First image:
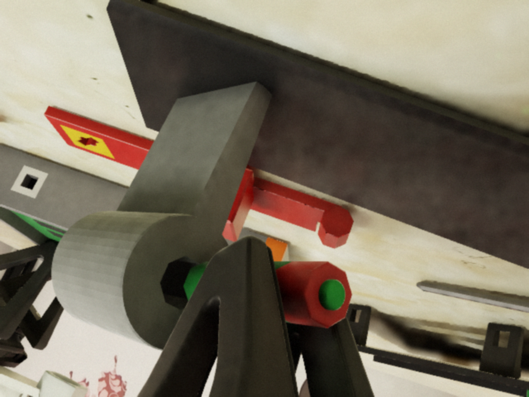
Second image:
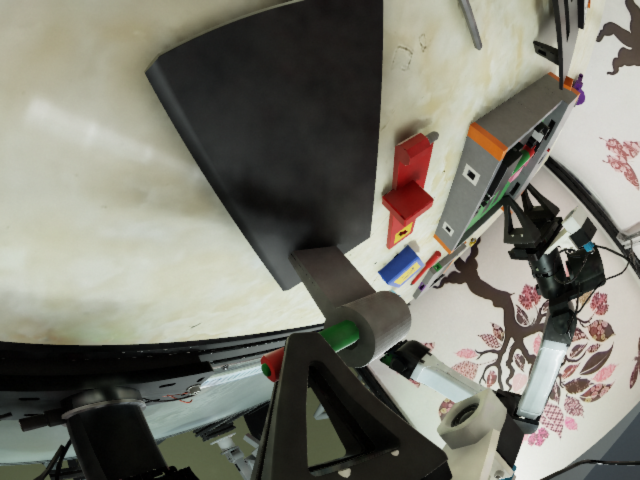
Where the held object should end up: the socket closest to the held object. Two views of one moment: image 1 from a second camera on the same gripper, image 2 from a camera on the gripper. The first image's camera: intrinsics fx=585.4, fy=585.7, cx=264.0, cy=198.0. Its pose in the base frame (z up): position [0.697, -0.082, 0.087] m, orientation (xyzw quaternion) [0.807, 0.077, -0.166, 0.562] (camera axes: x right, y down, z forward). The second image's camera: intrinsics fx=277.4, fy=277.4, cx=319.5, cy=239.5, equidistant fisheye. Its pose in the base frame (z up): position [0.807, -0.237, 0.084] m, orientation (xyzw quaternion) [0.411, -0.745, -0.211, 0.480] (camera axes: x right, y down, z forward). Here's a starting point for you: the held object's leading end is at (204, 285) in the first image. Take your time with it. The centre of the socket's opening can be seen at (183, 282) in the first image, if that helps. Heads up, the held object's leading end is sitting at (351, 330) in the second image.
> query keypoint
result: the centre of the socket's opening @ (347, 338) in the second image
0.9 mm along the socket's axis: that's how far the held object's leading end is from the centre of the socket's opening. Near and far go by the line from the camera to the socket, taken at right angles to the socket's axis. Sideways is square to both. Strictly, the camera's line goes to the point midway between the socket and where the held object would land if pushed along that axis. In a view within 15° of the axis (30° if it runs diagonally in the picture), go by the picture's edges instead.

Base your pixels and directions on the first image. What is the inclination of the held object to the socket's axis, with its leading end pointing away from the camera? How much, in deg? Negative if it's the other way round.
8

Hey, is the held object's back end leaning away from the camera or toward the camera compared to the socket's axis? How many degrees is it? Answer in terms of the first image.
Toward, 8 deg

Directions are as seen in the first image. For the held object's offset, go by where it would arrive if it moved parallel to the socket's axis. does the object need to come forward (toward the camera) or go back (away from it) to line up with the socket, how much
forward, 6.3 mm

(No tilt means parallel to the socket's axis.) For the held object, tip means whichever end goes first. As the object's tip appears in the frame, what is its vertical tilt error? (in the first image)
Tip tilted down
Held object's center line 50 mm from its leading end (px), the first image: (329, 294)
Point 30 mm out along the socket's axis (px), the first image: (259, 297)
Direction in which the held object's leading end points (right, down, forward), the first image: [-0.57, 0.09, 0.81]
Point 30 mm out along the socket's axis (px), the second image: (307, 358)
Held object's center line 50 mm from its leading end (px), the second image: (267, 369)
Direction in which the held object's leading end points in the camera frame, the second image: [0.76, -0.14, 0.63]
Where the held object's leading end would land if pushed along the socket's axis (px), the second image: (352, 330)
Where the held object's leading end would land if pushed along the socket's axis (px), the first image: (202, 285)
